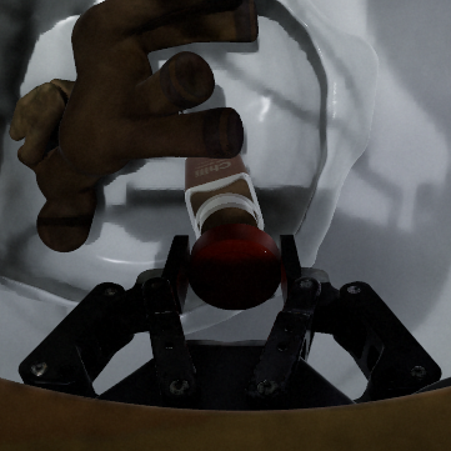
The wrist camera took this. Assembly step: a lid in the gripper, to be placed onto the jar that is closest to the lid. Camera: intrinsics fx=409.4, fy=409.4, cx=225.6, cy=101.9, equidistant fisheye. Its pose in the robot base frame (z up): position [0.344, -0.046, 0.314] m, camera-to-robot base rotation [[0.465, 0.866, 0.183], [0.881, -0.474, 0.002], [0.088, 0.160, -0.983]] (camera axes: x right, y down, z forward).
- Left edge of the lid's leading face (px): (191, 264)
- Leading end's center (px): (235, 260)
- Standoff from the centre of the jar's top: 30 mm
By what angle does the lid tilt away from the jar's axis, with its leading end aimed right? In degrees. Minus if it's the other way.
+8.4
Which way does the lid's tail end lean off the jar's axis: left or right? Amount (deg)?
Left, 8.4°
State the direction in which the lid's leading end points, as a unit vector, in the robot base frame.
[-0.01, 0.16, -0.99]
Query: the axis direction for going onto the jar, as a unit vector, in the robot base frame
[0.00, 0.00, -1.00]
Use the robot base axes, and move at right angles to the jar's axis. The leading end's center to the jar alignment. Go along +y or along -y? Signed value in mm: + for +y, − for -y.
0
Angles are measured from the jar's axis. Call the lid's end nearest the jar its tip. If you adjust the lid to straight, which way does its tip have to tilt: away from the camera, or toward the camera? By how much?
Away from the camera, 3.1 degrees
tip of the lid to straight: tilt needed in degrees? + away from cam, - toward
+3.1°
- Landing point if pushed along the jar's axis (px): (229, 233)
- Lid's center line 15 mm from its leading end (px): (234, 278)
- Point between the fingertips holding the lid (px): (235, 248)
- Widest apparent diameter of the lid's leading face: 89 px
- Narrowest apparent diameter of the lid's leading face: 70 px
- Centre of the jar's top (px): (229, 233)
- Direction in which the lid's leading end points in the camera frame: [0.05, -0.24, 0.97]
